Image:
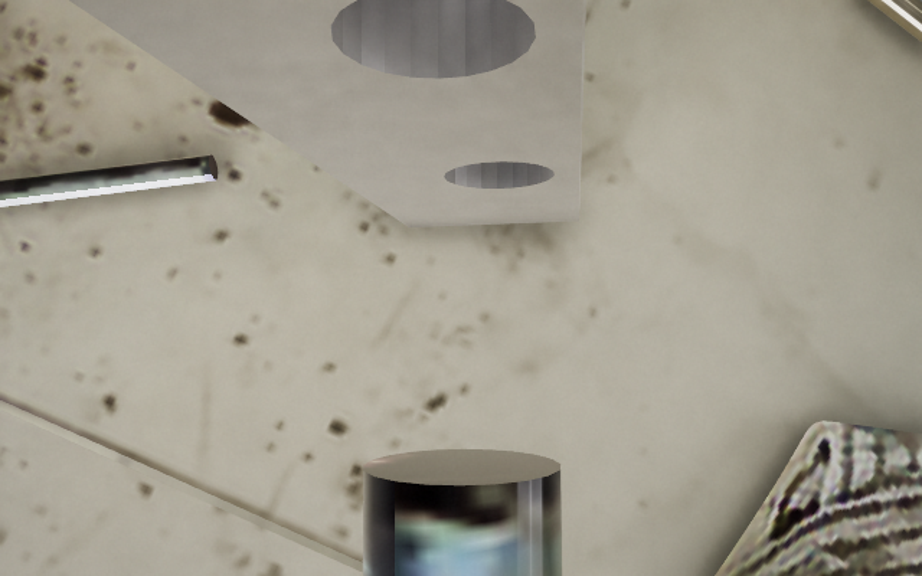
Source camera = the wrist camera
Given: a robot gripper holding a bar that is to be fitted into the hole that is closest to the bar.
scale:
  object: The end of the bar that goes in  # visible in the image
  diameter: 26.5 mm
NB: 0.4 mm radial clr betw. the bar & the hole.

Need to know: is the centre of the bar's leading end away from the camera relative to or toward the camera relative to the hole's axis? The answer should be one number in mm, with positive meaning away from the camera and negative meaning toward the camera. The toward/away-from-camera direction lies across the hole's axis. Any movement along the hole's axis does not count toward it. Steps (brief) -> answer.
Leading end at [461, 464], hole at [433, 38]
Gap along the axis ≈ 57.8 mm
Pushed straight in, it lands at [457, 53]
Its miss has a component of 14.3 px away from the camera
Scale that way ≈ 3.15 px/mm
Offset = 14.3 / 3.15 = 4.5 mm
Answer: 4.5
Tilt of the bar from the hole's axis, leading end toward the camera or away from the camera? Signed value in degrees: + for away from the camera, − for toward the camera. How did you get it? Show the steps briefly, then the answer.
If it were straight, the bar would be seen about 100° from end-on
It's seen about 100° from end-on
Its rear end leans 100 - 100 = 0°
Answer: 0
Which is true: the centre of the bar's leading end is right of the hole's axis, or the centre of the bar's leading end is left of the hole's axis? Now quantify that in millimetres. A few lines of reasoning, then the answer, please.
Leading end at [461, 464], hole at [433, 38]
Gap along the axis ≈ 57.8 mm
Pushed straight in, it lands at [457, 53]
Its miss has a component of 23.9 px right
Scale that way ≈ 7.18 px/mm
Offset = 23.9 / 7.18 = 3.3 mm
Answer: right, 3.3 mm
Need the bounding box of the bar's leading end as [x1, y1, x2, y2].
[363, 449, 560, 485]
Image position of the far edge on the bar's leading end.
[460, 449]
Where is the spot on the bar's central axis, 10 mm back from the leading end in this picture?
[462, 540]
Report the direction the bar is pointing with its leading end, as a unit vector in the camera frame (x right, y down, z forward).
[-0.01, -1.00, 0.08]
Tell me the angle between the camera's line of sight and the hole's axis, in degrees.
65°
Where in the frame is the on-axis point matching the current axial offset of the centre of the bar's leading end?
[436, 471]
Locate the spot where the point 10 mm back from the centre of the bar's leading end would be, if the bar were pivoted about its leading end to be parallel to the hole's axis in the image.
[462, 540]
